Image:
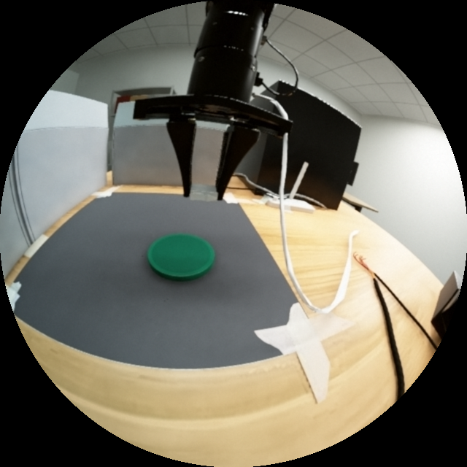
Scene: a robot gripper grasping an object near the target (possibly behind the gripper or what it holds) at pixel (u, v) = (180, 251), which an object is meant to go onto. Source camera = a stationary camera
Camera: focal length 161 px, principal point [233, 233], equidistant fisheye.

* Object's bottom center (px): [203, 196]
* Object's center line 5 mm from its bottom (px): [203, 191]
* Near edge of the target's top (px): [179, 276]
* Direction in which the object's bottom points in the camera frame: [-0.19, 0.82, 0.54]
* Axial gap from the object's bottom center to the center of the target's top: 76.1 mm
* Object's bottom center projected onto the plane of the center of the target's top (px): [197, 255]
